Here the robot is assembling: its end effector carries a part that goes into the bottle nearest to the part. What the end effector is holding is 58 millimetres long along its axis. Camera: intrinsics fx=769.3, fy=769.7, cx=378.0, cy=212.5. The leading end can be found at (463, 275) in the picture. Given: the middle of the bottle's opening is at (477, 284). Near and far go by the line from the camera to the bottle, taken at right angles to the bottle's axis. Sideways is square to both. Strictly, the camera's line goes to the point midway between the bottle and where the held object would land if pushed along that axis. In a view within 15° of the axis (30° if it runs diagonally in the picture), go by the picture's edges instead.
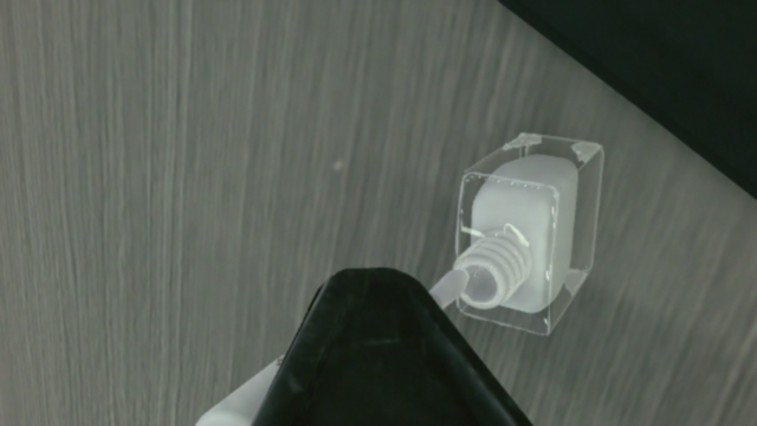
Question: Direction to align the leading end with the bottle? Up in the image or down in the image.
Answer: down

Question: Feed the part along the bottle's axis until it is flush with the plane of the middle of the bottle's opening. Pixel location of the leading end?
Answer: (480, 259)

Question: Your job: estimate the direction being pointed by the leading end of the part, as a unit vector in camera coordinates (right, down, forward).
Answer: [0.52, -0.32, 0.79]

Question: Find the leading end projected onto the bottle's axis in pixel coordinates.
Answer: (460, 300)

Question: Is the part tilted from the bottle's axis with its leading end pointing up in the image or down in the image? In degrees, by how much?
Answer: down, 1 deg

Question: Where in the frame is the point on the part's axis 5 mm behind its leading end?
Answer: (450, 287)

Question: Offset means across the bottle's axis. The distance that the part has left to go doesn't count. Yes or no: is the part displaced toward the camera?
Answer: Yes

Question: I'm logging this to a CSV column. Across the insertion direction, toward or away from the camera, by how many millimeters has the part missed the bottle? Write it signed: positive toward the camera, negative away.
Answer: 4
